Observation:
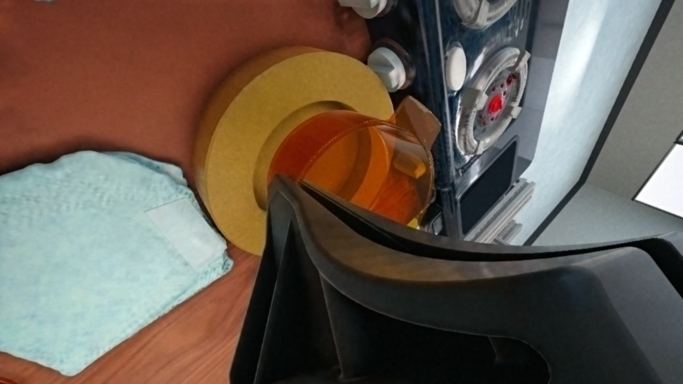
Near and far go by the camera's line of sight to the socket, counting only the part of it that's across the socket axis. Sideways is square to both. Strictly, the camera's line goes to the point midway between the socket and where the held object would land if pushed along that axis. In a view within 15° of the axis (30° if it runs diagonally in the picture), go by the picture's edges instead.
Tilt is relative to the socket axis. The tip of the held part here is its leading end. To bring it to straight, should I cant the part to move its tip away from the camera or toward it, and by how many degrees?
Tip toward the camera, 9°
